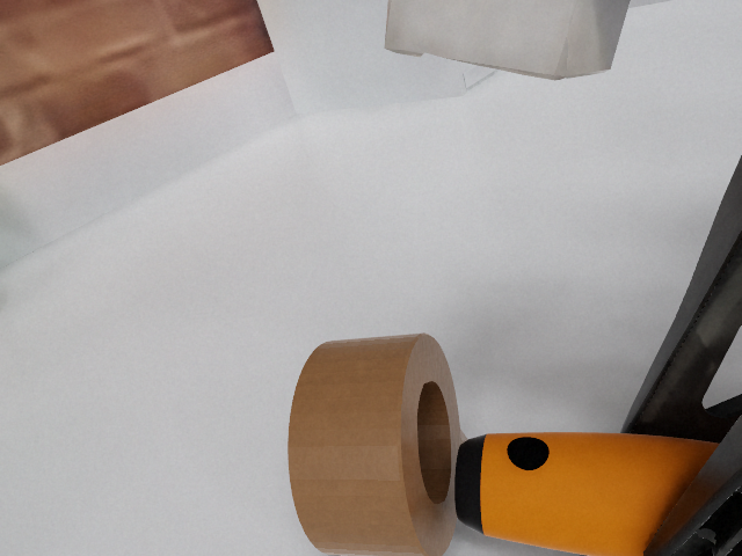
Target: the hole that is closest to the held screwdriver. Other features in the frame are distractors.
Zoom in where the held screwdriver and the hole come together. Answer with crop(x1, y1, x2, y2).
crop(380, 196, 740, 556)
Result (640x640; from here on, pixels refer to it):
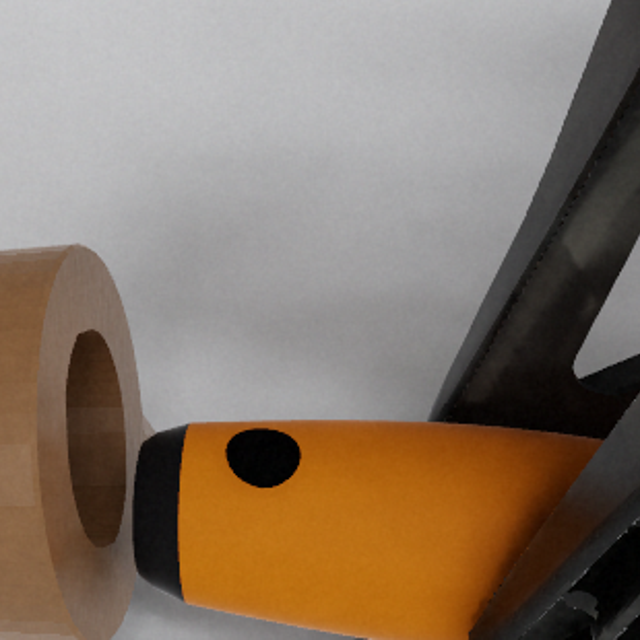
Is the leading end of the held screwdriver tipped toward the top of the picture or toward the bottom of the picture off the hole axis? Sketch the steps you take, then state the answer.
Leading end at (141, 507)
30 mm back along its center line: (385, 527)
If it were straight, that would be at (383, 508)
The difference has a component of 20.0 px toward the bottom of the picture
At about 8.69 px/mm, that's 20.0 / 8.69 = 2.3 mm
Its rear end leans asin(2.3 / 30) = 4° that way, so its leading end points toward the top of the picture
Answer: up
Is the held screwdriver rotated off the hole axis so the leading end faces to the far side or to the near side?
near side
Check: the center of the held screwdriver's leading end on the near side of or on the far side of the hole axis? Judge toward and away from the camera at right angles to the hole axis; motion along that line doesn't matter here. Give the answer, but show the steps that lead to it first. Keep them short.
Leading end at (141, 507), hole at (98, 435)
Gap along the axis ≈ 4.0 mm
Pushed straight in, it lands at (112, 506)
Its miss has a component of 10.8 px to the far side
Scale that way ≈ 2.06 px/mm
Offset = 10.8 / 2.06 = 5.2 mm
Answer: far side
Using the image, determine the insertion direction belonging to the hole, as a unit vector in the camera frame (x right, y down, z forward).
[-0.93, 0.11, 0.36]
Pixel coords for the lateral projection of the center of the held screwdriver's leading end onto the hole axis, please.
(128, 435)
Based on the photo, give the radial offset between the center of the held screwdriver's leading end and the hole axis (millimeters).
10.4 mm
